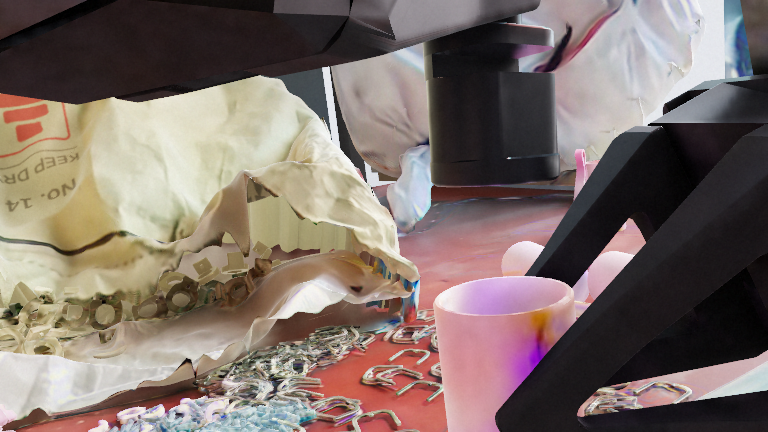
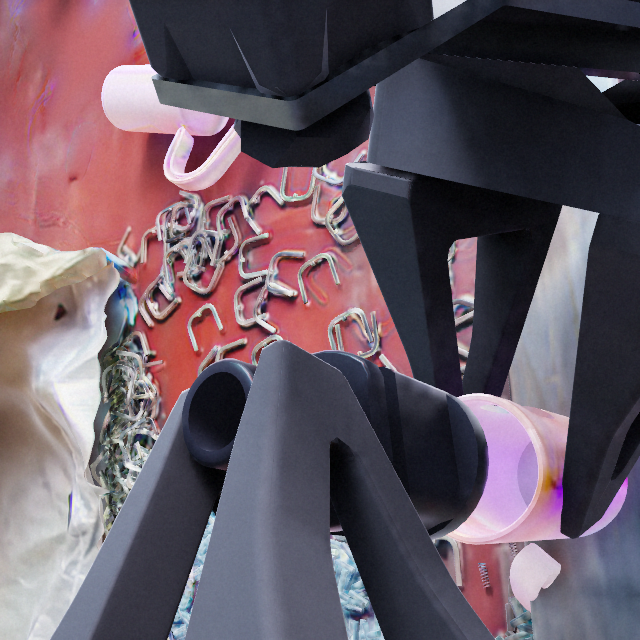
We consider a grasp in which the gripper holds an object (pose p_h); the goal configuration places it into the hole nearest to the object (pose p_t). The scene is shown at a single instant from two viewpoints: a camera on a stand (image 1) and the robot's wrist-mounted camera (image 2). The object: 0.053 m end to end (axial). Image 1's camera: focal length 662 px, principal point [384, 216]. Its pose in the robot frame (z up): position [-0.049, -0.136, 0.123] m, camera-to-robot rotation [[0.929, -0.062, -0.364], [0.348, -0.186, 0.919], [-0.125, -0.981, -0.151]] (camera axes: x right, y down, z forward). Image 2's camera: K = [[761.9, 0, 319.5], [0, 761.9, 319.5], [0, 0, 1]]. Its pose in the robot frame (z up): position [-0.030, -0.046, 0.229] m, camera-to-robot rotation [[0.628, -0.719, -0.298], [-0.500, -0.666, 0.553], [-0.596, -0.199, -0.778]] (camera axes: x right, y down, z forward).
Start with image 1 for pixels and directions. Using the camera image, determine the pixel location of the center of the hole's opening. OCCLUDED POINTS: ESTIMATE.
[502, 294]
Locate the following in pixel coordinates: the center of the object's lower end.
[494, 181]
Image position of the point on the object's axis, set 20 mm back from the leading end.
[490, 87]
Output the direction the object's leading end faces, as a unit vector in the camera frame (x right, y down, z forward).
[0.07, 0.99, 0.10]
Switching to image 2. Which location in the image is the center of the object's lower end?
[421, 463]
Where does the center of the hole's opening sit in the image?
[472, 467]
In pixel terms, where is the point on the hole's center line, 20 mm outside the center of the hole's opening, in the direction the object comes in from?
[426, 462]
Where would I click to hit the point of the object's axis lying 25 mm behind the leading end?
[341, 442]
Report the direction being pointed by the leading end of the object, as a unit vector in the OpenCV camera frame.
[0.61, 0.27, 0.75]
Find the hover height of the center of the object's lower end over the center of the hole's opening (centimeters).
2.57
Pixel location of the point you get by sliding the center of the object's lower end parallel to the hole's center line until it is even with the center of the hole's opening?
[482, 469]
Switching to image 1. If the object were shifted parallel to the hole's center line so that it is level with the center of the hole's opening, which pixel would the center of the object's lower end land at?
[506, 296]
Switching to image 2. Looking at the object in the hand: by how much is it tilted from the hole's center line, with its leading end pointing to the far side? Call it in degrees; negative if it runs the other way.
-2
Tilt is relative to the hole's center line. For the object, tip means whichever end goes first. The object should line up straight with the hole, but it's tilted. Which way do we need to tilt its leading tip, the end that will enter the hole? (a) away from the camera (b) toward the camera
a
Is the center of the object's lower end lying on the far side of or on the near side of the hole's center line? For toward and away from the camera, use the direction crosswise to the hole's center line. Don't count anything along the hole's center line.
near side
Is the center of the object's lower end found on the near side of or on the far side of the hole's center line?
near side
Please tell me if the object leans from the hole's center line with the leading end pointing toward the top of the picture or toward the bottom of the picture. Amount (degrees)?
4° down
